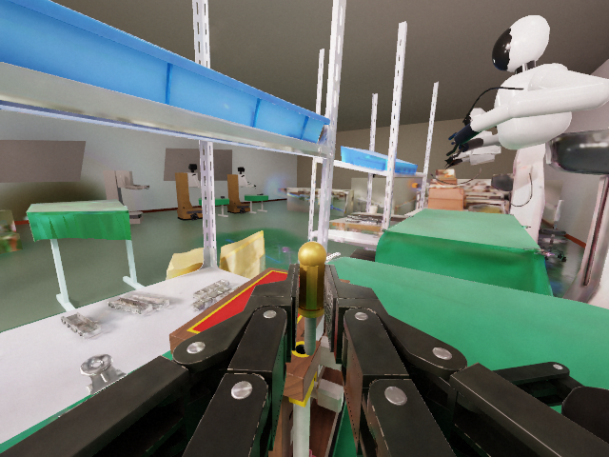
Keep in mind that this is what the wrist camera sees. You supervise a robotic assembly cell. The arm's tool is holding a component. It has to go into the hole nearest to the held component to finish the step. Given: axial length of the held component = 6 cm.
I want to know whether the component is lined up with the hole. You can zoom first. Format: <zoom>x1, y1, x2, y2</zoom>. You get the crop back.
<zoom>260, 280, 380, 400</zoom>
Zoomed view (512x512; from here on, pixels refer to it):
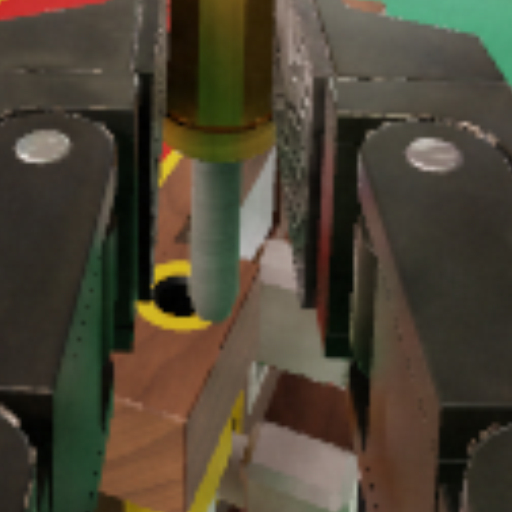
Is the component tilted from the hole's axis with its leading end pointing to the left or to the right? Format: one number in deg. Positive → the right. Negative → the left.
0
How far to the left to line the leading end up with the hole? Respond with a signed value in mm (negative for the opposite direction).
4.0
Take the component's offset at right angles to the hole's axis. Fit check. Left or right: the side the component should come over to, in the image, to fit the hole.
Left
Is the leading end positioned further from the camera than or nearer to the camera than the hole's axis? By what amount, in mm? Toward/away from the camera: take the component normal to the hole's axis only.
Nearer, 9.0 mm
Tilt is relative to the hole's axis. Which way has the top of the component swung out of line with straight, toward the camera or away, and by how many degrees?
Away from the camera, 2°
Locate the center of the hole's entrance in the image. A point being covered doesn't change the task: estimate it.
(181,294)
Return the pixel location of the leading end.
(212,313)
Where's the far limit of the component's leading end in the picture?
(212,299)
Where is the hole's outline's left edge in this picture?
(154,293)
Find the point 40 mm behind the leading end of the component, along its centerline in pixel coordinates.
(221,4)
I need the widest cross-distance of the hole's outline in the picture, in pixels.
54 px
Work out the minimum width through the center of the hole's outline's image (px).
38 px
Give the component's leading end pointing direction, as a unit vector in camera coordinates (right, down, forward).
[-0.02, 0.98, 0.17]
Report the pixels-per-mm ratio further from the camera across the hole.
5.3
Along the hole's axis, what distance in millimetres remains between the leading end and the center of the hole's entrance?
4.6 mm
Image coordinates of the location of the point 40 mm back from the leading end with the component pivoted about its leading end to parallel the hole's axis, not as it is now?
(220,8)
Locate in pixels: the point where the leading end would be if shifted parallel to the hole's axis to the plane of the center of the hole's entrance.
(212,346)
